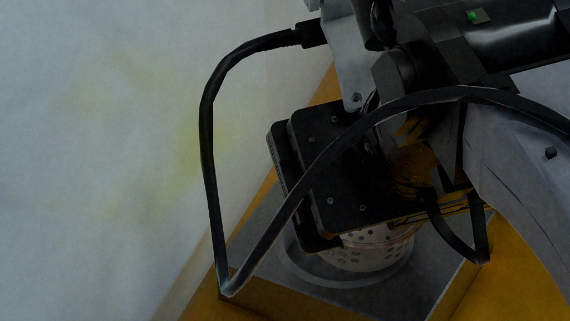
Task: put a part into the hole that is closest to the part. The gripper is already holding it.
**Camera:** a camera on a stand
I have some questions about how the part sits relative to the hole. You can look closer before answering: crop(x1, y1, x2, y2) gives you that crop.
crop(180, 21, 480, 321)
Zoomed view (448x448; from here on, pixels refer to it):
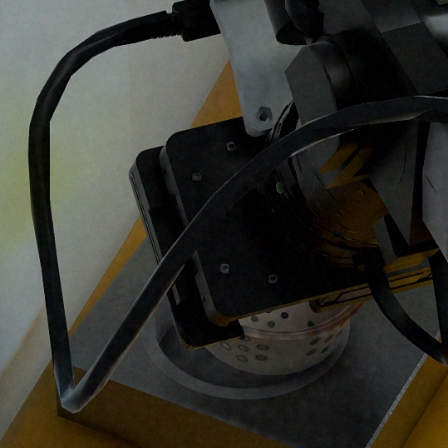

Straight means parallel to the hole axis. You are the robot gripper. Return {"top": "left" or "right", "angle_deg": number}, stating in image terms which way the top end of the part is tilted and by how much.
{"top": "right", "angle_deg": 4}

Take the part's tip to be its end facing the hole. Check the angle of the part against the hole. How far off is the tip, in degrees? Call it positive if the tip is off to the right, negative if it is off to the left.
-4°

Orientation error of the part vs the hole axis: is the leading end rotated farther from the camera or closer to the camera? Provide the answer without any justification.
farther

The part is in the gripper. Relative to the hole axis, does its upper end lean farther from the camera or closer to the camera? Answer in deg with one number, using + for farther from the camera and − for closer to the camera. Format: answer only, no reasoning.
-9

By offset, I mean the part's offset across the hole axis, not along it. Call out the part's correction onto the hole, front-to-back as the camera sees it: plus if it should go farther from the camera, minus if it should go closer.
-0.9 mm

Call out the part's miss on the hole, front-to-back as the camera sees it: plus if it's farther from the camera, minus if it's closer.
+0.9 mm

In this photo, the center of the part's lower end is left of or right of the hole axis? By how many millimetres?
8.7 mm right

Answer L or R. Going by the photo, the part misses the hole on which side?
R
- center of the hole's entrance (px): (244, 322)
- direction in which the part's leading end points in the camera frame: [-0.05, 0.60, 0.80]
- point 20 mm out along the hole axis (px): (244, 283)
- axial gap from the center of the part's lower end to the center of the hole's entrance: 5.2 mm
